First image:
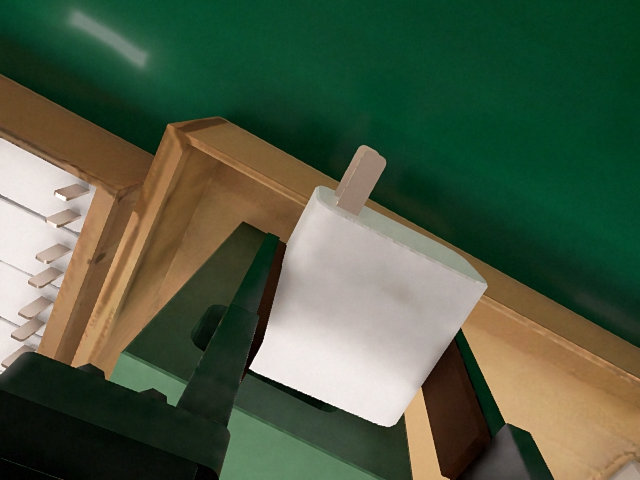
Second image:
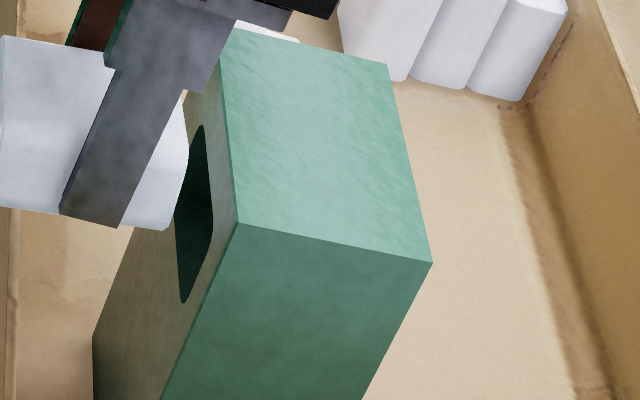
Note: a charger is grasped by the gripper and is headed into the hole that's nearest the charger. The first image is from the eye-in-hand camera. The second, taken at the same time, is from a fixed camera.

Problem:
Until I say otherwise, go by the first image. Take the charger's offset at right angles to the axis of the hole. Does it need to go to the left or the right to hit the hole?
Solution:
left

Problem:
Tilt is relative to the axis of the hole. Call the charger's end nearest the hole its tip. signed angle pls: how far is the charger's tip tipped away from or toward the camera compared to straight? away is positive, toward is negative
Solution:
-3°

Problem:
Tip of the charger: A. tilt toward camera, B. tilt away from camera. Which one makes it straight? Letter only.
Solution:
B

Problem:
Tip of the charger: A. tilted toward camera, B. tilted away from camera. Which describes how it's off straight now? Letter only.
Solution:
A

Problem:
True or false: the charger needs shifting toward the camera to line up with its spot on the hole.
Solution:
False

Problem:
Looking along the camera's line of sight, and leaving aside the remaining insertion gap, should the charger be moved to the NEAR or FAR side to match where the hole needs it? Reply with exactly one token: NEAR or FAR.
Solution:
FAR

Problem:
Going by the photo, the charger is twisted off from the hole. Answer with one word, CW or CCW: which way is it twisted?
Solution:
CCW

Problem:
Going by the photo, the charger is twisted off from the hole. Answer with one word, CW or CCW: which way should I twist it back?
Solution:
CW
